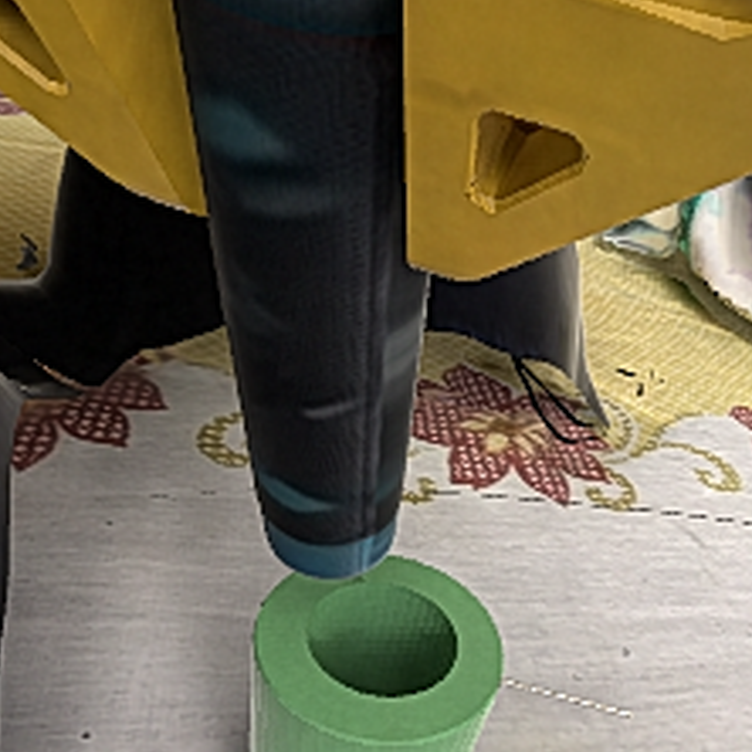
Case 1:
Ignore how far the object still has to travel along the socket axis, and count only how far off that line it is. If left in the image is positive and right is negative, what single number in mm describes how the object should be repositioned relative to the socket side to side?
-8 mm
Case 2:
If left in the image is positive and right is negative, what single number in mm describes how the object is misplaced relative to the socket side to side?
+8 mm
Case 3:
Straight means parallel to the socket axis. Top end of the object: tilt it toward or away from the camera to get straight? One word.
away
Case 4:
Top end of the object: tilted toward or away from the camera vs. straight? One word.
toward
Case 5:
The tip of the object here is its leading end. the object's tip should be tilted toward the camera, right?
yes
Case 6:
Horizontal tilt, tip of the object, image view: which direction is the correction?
Left
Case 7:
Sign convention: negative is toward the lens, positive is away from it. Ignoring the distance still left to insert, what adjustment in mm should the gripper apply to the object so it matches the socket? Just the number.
-7
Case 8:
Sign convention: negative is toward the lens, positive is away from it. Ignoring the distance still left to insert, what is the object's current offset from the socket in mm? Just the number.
7
